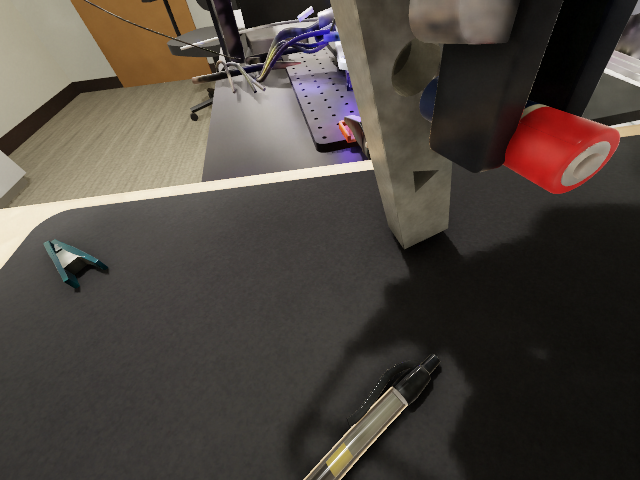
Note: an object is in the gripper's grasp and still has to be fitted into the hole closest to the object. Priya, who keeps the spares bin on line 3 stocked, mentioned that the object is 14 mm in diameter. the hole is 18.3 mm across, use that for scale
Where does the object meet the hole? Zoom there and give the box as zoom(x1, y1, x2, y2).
zoom(360, 0, 620, 260)
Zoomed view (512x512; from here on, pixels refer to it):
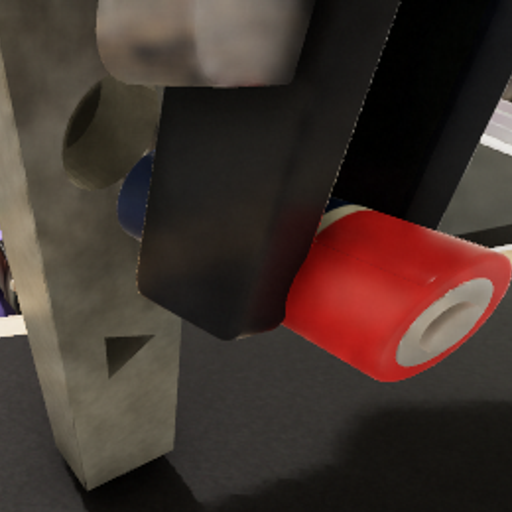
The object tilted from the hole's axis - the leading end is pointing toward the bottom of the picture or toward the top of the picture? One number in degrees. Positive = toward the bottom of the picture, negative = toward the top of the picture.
5.1
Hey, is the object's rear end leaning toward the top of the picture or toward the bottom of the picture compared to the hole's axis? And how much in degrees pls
5.1° up
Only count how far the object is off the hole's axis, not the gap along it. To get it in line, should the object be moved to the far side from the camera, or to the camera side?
To the camera side, 4.4 mm.
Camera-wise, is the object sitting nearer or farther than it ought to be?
farther
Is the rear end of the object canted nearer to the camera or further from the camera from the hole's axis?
nearer
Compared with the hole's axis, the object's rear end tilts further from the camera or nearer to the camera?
nearer
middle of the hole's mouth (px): [110, 134]
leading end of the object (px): [152, 192]
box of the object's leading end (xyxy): [114, 143, 190, 235]
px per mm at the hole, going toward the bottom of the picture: 7.1
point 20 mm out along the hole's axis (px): [179, 176]
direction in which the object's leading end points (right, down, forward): [-0.28, -0.66, 0.70]
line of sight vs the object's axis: 40.5°
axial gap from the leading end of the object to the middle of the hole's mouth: 12.6 mm
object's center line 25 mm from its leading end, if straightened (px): [255, 261]
